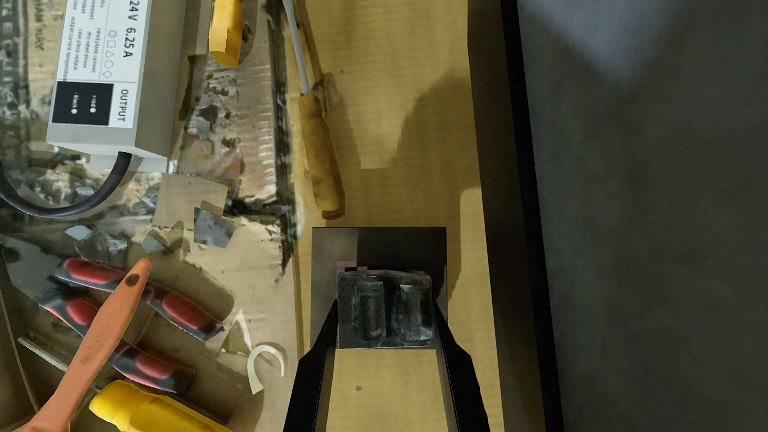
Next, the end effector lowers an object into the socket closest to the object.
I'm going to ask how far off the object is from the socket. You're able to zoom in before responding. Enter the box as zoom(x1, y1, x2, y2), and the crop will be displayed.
zoom(300, 220, 440, 360)
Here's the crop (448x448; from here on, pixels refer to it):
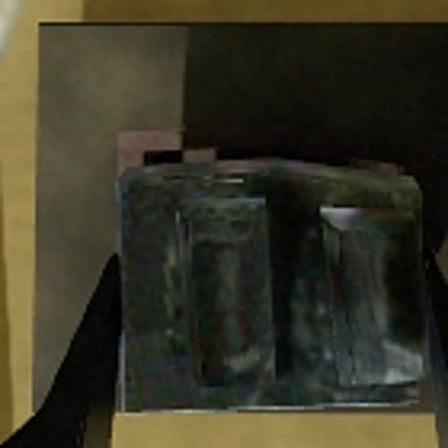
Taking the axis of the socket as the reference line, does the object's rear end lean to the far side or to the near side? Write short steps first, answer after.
If it were straight, the object would be seen about 17° from end-on
It's seen about 23° from end-on
Its rear end leans 23 - 17 = 6° to the far side, so its leading end points to the near side
Final answer: Far side
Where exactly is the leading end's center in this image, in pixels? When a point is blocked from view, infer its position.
(271, 269)
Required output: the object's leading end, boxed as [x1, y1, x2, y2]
[127, 157, 412, 382]
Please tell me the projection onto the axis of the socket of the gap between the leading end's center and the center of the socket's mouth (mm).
12.0 mm
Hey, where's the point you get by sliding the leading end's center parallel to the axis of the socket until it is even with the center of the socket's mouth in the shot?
(272, 251)
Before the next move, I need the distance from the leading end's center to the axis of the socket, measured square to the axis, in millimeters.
0.4 mm
